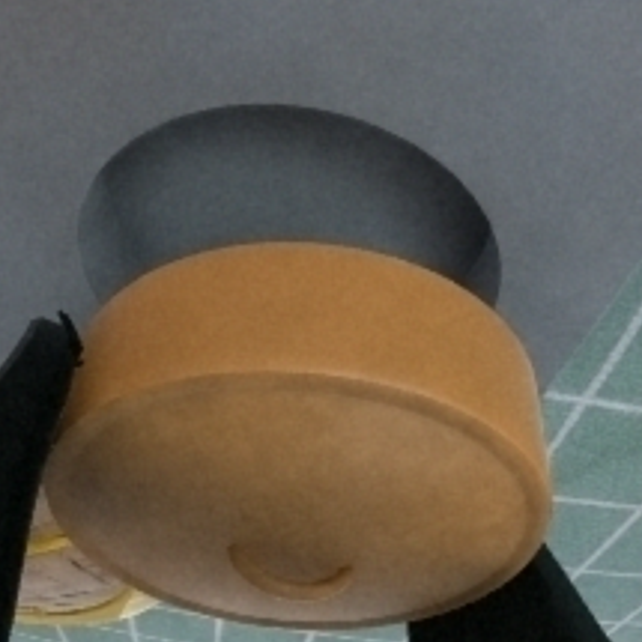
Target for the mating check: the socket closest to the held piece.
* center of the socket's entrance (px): [284, 280]
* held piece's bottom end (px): [303, 417]
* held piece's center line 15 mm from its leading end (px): [295, 515]
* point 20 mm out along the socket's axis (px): [265, 392]
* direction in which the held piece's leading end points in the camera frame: [0.06, -0.70, 0.71]
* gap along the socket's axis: 21 mm
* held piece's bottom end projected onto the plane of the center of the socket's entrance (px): [318, 296]
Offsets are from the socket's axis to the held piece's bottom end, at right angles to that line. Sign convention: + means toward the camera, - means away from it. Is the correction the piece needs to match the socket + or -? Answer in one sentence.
The correction is +.
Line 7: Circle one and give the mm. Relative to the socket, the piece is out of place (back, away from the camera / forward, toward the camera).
Back, away from the camera, 2 mm
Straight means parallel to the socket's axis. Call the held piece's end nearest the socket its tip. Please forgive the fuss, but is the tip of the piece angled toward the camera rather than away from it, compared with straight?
No
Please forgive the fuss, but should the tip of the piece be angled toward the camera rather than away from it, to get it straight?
Yes
